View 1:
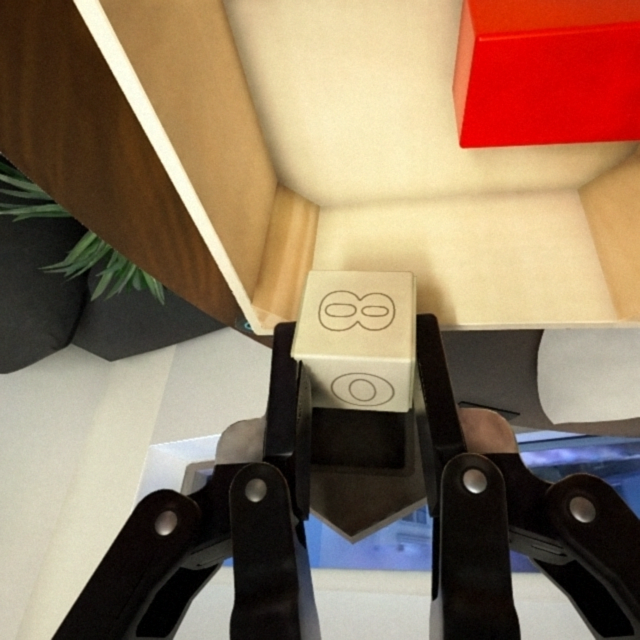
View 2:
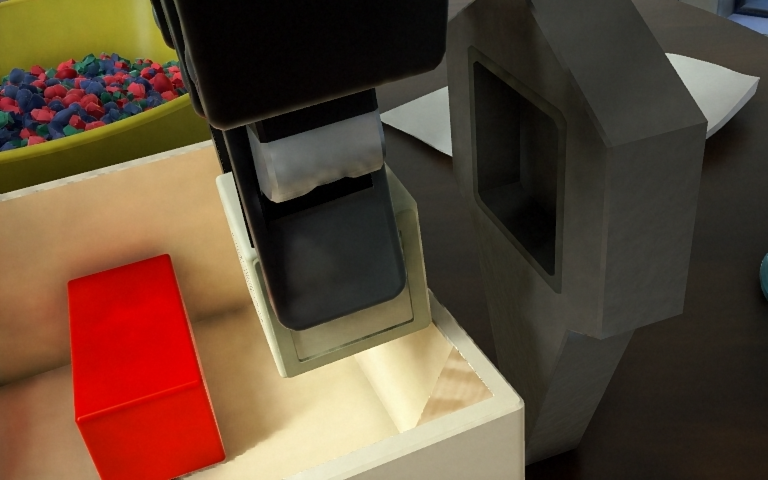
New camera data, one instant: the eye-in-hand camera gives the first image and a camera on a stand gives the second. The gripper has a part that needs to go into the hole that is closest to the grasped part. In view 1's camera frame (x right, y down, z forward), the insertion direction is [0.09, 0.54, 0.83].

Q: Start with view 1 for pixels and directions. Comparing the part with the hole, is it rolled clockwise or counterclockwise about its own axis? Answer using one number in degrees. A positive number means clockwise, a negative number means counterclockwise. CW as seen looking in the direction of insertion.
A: 2
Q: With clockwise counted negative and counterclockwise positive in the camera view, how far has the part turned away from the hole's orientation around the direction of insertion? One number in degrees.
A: -2°
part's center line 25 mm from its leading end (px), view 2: [271, 267]
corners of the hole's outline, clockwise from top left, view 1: [310, 375], [405, 378], [407, 469], [301, 463]
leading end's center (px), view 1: [362, 368]
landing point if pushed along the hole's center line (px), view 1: [363, 398]
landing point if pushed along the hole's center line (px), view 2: [508, 196]
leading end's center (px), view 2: [397, 226]
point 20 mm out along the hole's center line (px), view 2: [413, 191]
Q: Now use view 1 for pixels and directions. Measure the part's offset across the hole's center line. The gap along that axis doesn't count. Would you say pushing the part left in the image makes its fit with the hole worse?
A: No
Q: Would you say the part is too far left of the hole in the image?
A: No
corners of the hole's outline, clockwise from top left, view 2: [472, 56], [558, 123], [555, 282], [478, 197]
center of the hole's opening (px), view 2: [512, 165]
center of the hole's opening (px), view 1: [356, 419]
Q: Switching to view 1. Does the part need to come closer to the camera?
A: Yes.
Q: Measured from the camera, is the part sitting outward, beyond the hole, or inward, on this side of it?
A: Outward
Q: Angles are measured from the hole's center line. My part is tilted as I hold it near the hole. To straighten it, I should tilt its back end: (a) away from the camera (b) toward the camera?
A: b
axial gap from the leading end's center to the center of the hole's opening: 23.1 mm
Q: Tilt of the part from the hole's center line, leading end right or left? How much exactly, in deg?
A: right, 1°
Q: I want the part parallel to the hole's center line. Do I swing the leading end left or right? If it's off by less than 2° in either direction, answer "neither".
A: neither
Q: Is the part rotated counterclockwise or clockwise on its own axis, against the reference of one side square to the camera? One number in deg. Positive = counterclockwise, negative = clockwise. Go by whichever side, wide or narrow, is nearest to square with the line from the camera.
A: -7
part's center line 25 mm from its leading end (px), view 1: [358, 320]
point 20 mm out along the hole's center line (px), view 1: [354, 395]
